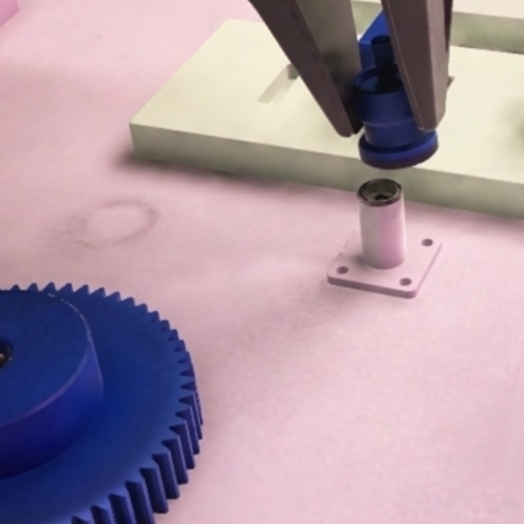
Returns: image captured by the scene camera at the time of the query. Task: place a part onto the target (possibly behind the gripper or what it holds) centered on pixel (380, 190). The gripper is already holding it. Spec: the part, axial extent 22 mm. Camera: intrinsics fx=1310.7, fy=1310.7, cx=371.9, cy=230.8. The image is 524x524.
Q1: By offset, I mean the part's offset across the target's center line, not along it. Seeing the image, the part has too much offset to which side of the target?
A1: The right
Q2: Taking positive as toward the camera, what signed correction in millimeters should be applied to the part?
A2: +2 mm
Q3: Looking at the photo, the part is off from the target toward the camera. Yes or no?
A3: No
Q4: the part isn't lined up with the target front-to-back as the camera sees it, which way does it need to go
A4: forward, toward the camera
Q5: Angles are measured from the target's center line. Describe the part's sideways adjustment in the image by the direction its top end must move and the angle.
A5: Right, 5°
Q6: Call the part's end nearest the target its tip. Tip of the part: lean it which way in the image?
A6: Left
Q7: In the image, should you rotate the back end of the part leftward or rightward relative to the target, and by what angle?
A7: Rightward, 5°
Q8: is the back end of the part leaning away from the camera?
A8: yes
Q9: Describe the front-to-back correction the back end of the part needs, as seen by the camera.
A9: Leaning toward the camera
